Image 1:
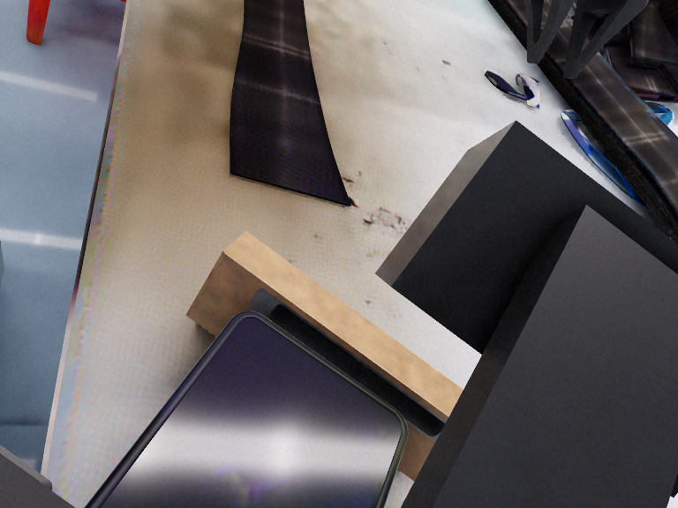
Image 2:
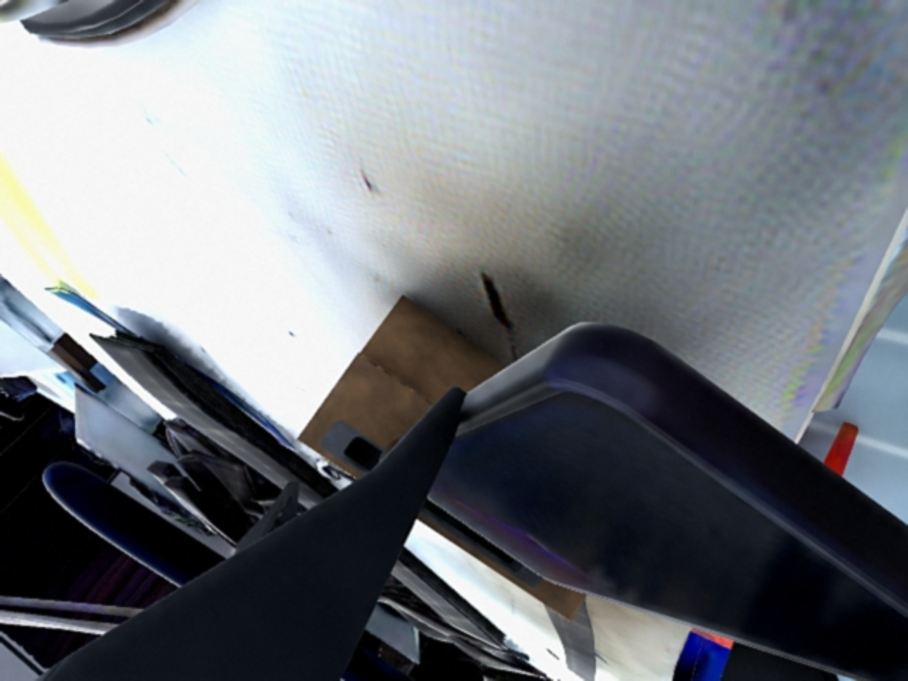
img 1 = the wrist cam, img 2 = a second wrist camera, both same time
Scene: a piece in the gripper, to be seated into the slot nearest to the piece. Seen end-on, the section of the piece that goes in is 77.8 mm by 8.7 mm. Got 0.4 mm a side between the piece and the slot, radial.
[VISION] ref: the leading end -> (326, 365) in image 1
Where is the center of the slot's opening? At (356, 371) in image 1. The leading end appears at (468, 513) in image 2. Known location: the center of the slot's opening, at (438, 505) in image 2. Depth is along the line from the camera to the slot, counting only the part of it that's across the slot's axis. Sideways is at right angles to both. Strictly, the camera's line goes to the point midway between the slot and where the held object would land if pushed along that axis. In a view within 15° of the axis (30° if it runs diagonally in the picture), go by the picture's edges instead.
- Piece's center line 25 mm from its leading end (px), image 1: (298, 418)
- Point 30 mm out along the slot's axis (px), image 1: (332, 426)
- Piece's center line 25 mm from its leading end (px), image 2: (490, 514)
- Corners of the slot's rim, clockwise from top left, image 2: (356, 433), (531, 551), (517, 574), (340, 456)
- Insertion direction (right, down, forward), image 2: [-0.16, 0.06, 0.99]
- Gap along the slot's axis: 2.9 mm
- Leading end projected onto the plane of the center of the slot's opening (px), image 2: (467, 511)
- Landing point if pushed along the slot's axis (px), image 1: (328, 361)

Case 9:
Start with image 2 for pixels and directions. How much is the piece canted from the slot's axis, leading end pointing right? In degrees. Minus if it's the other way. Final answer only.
-5.6

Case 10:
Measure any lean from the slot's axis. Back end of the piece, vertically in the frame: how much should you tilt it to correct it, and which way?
11.3°, down

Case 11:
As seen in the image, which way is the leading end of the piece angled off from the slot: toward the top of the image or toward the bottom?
bottom

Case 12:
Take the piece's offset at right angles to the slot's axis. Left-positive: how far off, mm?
-10.9 mm

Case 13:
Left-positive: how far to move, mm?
10.9 mm

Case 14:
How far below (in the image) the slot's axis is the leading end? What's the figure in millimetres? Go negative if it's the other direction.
+2.6

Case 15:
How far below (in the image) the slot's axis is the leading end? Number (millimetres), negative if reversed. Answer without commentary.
+2.6

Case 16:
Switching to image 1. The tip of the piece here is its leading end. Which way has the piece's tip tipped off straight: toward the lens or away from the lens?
Toward the lens, by 12.6°.

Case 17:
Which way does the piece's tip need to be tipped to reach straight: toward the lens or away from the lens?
Away from the lens, by 12.6°.
